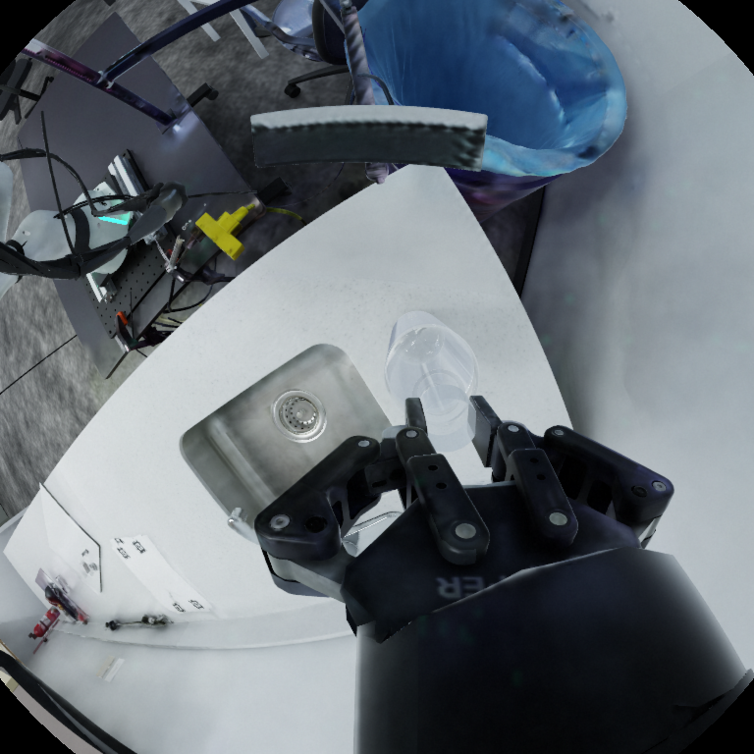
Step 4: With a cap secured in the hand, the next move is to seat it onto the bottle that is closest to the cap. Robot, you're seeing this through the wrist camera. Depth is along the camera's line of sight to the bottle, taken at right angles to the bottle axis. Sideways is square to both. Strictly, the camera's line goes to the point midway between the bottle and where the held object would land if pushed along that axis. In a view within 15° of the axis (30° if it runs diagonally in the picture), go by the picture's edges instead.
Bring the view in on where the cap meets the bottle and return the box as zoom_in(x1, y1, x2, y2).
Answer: zoom_in(370, 330, 510, 470)
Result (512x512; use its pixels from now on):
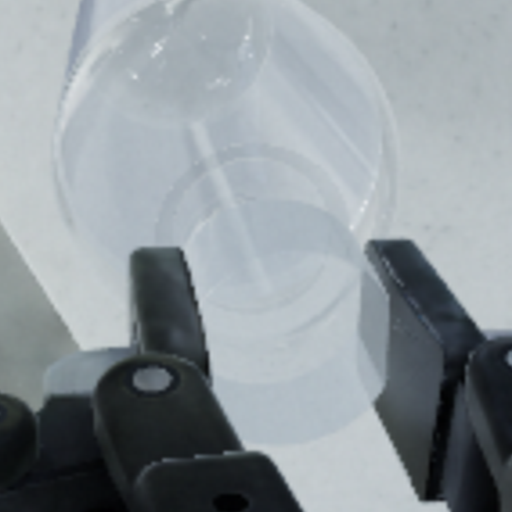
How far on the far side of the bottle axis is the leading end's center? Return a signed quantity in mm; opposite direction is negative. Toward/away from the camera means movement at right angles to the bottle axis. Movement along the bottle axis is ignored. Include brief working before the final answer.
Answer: Leading end at (269, 294), bottle at (254, 242)
Gap along the axis ≈ 28.6 mm
Pushed straight on, it lands at (247, 234)
Its miss has a component of 10.0 px closer to the camera
Scale that way ≈ 5.7 px/mm
Offset = 10.0 / 5.7 = 1.8 mm
Answer: -1.8
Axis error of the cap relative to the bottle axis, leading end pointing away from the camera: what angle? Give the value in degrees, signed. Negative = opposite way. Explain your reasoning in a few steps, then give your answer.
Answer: If it were straight, the cap would be seen about 22° from end-on
It's seen about 28° from end-on
Its tail end leans 28 - 22 = 6° farther from the camera, so its leading end points closer to the camera
Answer: -6
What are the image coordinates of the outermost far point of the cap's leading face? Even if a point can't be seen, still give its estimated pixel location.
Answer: (297, 376)
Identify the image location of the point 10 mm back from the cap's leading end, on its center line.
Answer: (280, 327)
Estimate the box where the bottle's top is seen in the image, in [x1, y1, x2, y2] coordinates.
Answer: [154, 145, 352, 334]
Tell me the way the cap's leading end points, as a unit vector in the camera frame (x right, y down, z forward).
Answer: [0.02, -0.35, 0.94]
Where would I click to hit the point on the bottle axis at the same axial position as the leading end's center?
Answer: (276, 303)
